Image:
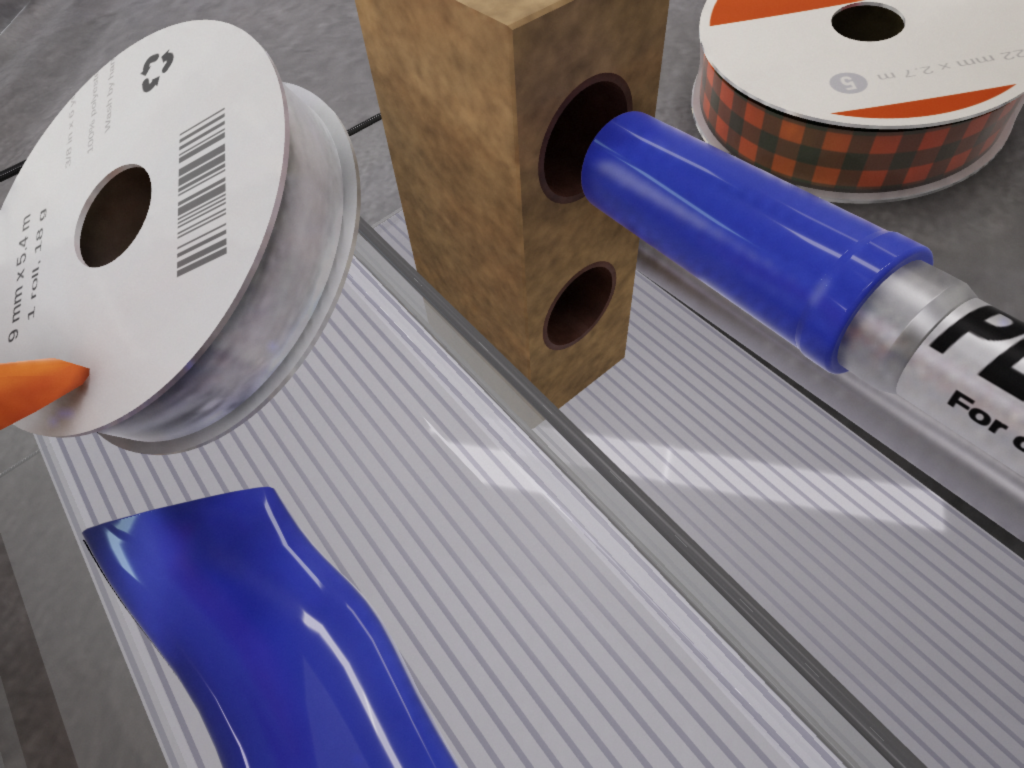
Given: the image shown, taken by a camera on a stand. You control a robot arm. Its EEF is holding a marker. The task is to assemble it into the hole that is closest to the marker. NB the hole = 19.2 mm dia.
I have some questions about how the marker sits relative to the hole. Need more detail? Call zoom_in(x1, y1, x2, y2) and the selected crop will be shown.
zoom_in(400, 10, 1000, 610)
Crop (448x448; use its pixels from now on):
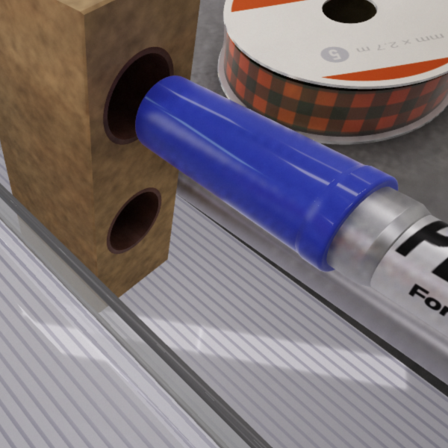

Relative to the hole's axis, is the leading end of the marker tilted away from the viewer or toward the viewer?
Away

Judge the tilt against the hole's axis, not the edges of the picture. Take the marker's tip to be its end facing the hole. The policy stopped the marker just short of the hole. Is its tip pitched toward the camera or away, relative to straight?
Its tip is pitched away from the camera.

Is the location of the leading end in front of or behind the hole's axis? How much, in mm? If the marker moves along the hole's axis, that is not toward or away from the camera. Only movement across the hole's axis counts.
0.3 mm in front

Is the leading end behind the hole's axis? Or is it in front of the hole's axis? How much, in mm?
0.3 mm in front
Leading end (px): (162, 112)
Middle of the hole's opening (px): (139, 98)
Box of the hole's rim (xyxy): [107, 53, 169, 139]
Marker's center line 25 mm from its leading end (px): (251, 164)
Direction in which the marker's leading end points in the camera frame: [-0.55, -0.58, 0.60]
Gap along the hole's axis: 7.2 mm
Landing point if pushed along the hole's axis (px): (138, 98)
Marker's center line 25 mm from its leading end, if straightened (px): (261, 167)
